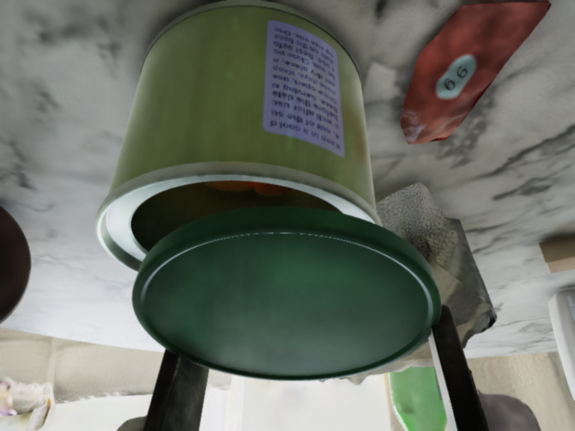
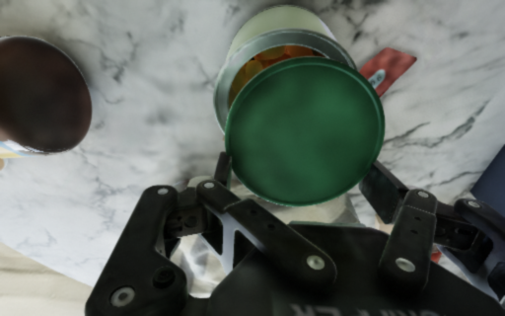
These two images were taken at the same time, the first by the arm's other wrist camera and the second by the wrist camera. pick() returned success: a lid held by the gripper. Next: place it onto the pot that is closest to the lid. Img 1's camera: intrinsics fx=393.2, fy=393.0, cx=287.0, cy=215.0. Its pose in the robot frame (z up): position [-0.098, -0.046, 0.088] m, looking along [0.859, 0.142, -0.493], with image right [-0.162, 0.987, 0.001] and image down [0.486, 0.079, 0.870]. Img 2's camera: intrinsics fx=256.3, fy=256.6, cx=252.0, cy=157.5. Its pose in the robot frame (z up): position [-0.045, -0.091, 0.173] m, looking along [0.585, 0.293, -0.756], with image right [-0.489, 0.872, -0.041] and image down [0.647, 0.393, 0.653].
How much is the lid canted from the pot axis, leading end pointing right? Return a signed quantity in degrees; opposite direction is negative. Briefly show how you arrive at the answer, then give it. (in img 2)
Leading end at (302, 138)
10 mm back along its center line: (306, 145)
If it were straight, that would be at (304, 149)
The difference has a component of 2.1 px right
At about 1.88 px/mm, that's 2.1 / 1.88 = 1.1 mm
Its rear end leans asin(1.1 / 10) = 6° that way, so its leading end points left
=> -6
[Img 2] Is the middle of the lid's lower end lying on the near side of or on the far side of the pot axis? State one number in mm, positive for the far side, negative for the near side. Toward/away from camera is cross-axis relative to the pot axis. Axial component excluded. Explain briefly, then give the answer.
Img 2: leading end at (302, 138), pot at (284, 107)
Img 1: leading end at (286, 306), pot at (242, 253)
Let g be the gap along the axis, d the offset away from img 2's camera, and s the offset to the right in img 2
s ≈ 7.7 mm
In img 2 it looks 18.6 mm out along the axis: 0.5 g + 0.86 d - 0.04 s = 18.6
In img 1 it looks 15.8 mm out along the axis: 0.91 g + 0.31 d - 0.26 s = 15.8
Solving: g = 15.1 mm, d = 13.2 mm
=> 13.2
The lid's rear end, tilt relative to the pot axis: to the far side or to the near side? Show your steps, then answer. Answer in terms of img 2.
Leading end at (302, 138)
10 mm back along its center line: (306, 145)
If it were straight, that would be at (304, 149)
The difference has a component of 3.1 px to the near side
At about 1.42 px/mm, that's 3.1 / 1.42 = 2.2 mm
Its rear end leans asin(2.2 / 10) = 13° that way, so its leading end points to the far side
=> near side
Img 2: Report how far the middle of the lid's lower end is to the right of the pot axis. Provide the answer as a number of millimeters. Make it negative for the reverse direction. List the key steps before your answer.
Leading end at (302, 138), pot at (284, 107)
Gap along the axis ≈ 15.0 mm
Pushed straight on, it lands at (299, 124)
Its miss has a component of 12.8 px right
Scale that way ≈ 1.67 px/mm
Offset = 12.8 / 1.67 = 7.7 mm
=> 7.7
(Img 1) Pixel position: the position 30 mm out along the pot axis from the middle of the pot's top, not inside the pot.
(236, 353)
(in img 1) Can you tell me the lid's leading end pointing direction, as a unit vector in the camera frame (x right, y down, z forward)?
[0.02, -0.72, 0.69]
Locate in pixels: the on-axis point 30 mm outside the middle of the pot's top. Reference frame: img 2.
(287, 137)
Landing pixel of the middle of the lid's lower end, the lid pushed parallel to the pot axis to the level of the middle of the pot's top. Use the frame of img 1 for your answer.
(286, 261)
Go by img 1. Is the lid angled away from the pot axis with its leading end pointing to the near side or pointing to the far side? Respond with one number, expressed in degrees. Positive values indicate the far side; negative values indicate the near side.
14
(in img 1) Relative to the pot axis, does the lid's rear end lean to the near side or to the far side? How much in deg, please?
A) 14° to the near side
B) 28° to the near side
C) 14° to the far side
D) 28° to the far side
A
